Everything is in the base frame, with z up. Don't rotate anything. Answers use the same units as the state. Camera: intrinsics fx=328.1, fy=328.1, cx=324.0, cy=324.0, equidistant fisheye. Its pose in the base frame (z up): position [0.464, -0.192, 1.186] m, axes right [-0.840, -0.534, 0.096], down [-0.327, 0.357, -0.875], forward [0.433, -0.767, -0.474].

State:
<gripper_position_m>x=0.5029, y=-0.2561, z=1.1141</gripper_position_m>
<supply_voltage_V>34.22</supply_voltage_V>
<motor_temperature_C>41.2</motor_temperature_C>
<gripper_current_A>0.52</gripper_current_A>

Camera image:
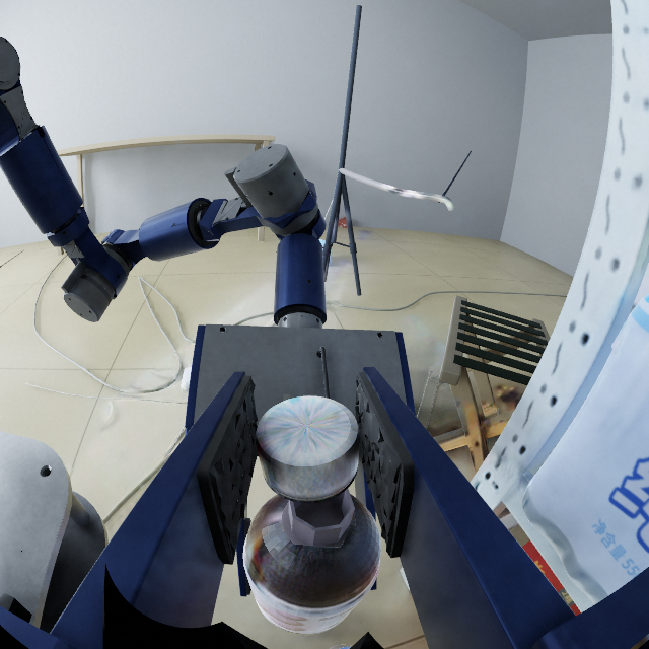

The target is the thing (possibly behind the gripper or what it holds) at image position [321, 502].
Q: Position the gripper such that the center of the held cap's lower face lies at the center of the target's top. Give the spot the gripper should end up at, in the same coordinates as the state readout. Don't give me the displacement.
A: x=0.4980, y=-0.2602, z=1.0870
